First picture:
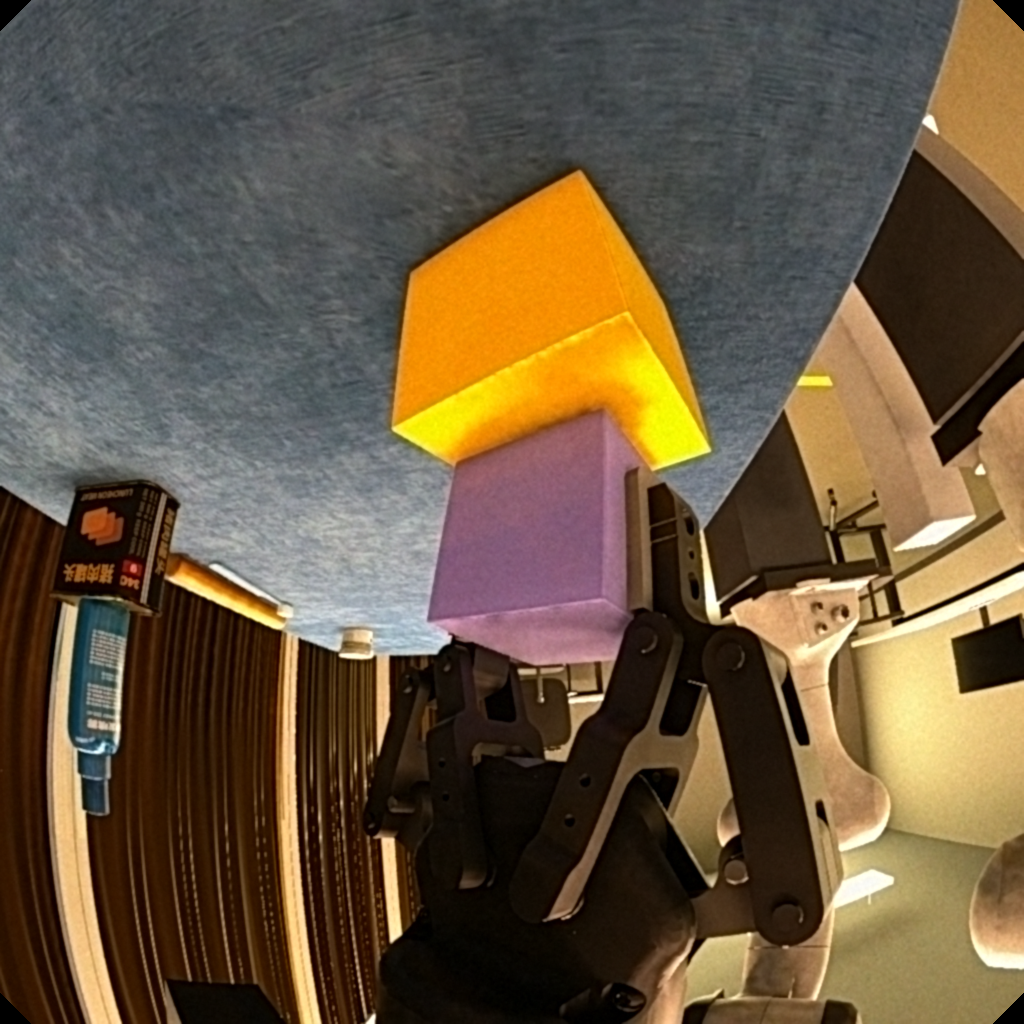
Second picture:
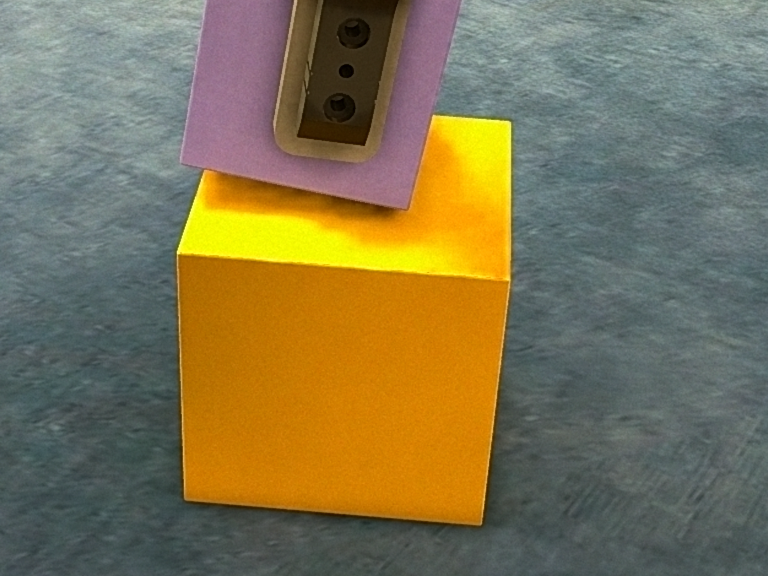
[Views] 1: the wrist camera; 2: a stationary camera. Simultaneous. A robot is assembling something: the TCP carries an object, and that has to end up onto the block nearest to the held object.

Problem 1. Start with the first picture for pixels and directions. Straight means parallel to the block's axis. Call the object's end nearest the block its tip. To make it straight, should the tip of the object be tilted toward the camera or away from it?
The tip should be tilted 6° toward the camera.
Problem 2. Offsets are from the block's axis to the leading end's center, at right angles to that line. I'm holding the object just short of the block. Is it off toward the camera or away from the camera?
It's off away from the camera.
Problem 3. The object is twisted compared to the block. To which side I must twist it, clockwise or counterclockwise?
Clockwise
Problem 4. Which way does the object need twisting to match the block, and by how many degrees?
Clockwise, 2°
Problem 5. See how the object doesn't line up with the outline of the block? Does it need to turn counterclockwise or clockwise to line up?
clockwise
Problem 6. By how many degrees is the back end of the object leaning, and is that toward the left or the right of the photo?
8°, toward the left.
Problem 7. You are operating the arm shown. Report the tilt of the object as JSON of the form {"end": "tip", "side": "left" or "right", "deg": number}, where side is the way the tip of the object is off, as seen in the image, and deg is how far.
{"end": "tip", "side": "right", "deg": 8}
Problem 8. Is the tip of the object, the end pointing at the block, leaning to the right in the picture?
Yes
